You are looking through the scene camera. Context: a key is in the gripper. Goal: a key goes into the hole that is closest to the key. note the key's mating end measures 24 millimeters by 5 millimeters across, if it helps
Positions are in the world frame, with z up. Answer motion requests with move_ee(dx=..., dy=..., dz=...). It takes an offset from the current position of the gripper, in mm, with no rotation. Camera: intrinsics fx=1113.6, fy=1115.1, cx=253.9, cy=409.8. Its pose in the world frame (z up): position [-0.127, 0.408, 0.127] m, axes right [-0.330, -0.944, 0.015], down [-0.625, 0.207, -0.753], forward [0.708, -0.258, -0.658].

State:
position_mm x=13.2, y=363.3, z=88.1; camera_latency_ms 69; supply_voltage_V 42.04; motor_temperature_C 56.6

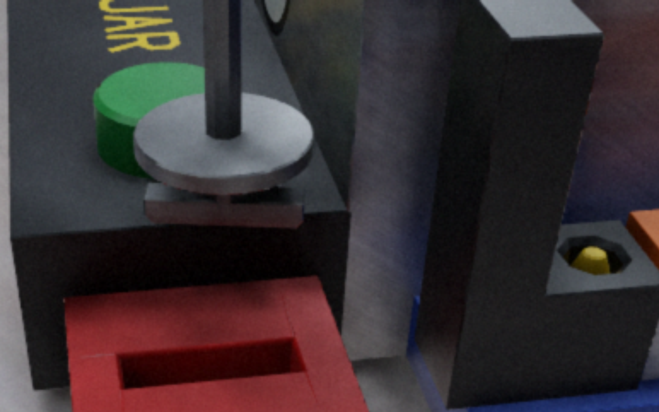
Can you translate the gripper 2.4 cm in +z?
move_ee(dx=0.0, dy=0.0, dz=24.0)
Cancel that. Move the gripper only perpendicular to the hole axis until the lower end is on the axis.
move_ee(dx=-14.7, dy=7.2, dz=0.0)
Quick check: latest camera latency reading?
69 ms
